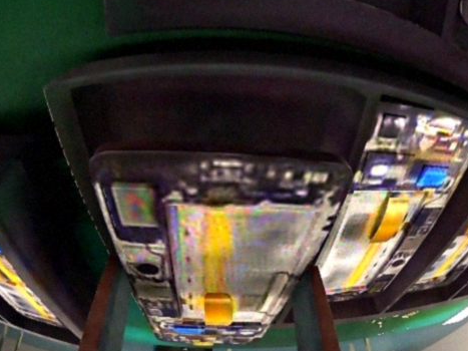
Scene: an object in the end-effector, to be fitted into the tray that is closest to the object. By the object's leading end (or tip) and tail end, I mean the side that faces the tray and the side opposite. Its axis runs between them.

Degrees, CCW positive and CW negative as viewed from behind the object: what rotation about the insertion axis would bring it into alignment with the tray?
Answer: 3°
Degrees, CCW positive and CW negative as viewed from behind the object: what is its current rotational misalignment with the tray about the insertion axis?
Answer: -3°
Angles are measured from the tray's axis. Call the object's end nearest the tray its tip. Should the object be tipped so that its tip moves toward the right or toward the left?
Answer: Its tip should move toward the right.
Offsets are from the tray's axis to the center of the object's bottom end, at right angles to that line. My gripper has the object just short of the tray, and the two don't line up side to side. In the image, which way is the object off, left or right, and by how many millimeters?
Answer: Left, 2.0 mm
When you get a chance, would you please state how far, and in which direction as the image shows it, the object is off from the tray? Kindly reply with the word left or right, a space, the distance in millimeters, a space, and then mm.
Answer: left 2.0 mm
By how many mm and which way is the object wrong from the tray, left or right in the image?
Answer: 2.0 mm left
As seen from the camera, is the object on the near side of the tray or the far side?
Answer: far
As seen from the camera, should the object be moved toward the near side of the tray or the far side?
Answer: near
